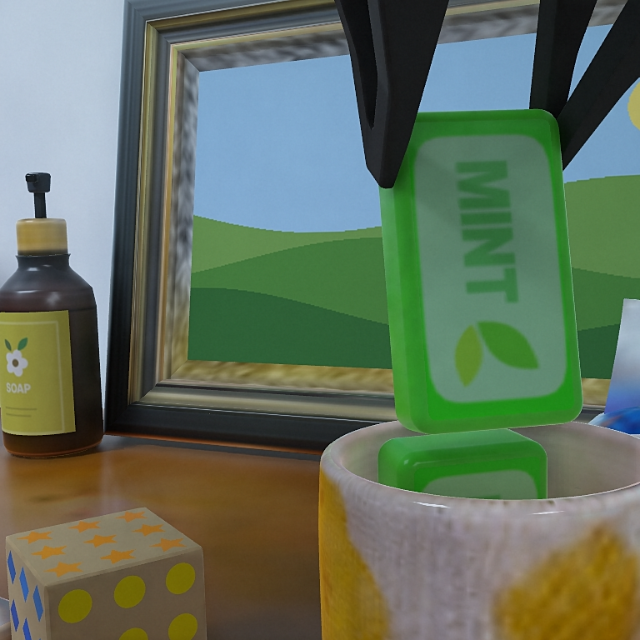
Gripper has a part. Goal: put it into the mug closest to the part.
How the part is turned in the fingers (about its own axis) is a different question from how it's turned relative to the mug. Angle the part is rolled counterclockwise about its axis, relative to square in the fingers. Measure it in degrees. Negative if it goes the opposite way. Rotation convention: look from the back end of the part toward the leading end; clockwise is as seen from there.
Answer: -6

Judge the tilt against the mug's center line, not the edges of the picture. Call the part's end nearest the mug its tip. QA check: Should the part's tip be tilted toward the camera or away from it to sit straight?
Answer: The tip should be tilted 9° away from the camera.

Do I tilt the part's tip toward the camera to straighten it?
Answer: No.

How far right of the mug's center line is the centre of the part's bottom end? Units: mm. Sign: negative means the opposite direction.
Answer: -0.4

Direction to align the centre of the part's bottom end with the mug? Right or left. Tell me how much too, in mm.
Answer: Right, 0.4 mm

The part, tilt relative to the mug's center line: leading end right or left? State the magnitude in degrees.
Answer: Right, 4°

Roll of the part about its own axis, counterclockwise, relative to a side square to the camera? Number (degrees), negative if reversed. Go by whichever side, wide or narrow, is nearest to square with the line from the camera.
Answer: 19
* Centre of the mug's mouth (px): (490, 449)
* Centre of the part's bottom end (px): (488, 427)
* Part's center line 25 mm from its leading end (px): (481, 336)
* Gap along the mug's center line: 6.3 mm
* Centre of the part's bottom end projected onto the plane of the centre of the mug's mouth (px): (488, 449)
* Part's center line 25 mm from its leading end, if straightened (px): (488, 337)
